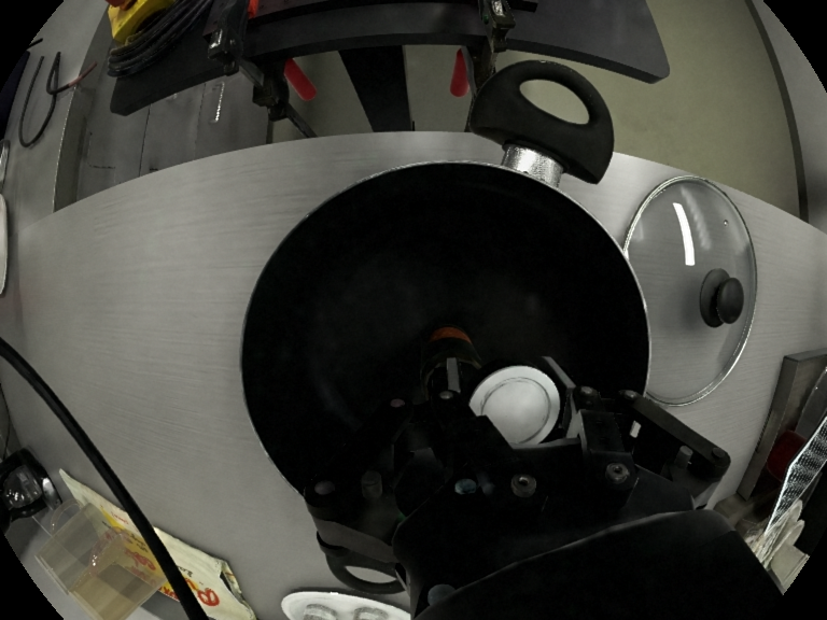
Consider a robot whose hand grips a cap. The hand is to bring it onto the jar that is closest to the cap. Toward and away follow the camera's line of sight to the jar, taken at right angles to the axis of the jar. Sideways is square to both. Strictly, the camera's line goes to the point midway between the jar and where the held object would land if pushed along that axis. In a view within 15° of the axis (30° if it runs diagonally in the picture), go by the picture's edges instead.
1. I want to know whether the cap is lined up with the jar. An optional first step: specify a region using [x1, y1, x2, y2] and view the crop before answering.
[370, 290, 560, 480]
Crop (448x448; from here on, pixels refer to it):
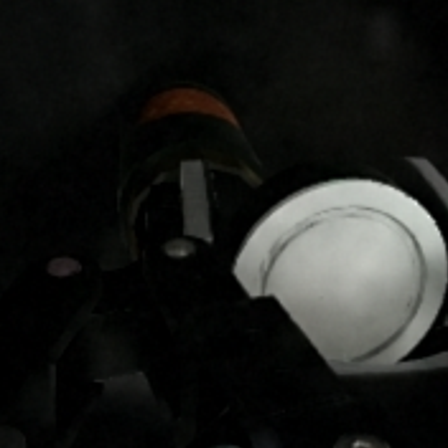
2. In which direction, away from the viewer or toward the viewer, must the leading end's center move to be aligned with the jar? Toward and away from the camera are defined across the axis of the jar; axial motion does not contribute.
Away
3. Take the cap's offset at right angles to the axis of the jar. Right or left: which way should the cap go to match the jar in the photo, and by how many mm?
Left, 21.6 mm
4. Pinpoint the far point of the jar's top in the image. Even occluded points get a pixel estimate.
(227, 295)
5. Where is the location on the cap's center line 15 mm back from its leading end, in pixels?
(342, 291)
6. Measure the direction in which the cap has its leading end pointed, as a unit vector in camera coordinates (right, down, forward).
[0.05, -0.11, 0.99]
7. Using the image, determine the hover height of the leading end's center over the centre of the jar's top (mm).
35.8 mm
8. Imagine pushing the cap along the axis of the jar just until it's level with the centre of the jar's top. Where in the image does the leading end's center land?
(286, 195)
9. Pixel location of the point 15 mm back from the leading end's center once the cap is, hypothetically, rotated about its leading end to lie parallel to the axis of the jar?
(342, 295)
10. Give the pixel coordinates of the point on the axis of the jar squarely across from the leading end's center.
(219, 306)
